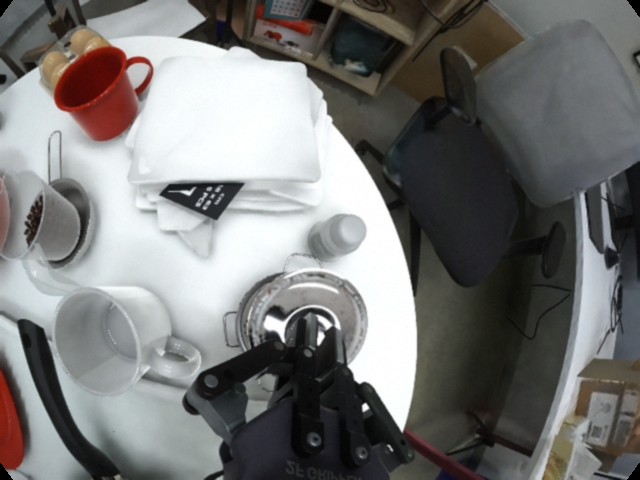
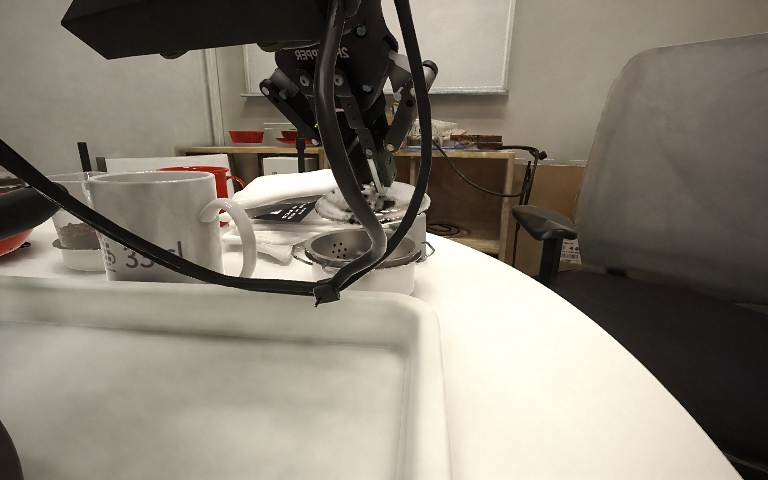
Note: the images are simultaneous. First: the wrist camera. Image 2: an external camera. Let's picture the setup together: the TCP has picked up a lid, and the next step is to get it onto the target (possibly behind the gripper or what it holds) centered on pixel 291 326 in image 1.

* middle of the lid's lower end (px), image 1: (309, 328)
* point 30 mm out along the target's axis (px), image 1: (299, 332)
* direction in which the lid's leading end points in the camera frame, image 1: [-0.23, -0.01, 0.97]
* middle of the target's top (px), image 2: (363, 242)
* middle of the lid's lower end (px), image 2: (372, 202)
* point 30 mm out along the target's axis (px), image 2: (363, 208)
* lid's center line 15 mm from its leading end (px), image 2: (371, 185)
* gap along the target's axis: 34.4 mm
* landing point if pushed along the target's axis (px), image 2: (372, 241)
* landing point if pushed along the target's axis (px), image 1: (299, 322)
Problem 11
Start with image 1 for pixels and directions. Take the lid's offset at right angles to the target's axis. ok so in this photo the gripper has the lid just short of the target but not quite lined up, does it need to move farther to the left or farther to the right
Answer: farther to the left
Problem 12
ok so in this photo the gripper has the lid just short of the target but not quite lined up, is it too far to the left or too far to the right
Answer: too far to the right
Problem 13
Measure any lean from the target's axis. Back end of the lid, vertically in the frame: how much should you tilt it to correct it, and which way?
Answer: 9.7°, up
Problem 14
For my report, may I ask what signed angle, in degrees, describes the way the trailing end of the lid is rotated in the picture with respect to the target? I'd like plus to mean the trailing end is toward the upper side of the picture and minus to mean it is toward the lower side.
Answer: -9.7°
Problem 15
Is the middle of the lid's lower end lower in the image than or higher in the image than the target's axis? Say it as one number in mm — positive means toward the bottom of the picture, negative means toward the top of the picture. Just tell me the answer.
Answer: -3.2
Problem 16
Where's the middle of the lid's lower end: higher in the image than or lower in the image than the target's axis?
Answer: higher
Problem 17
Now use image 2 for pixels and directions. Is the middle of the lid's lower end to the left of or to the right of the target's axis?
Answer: right
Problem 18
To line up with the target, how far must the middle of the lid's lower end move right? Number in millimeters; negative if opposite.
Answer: -7.6
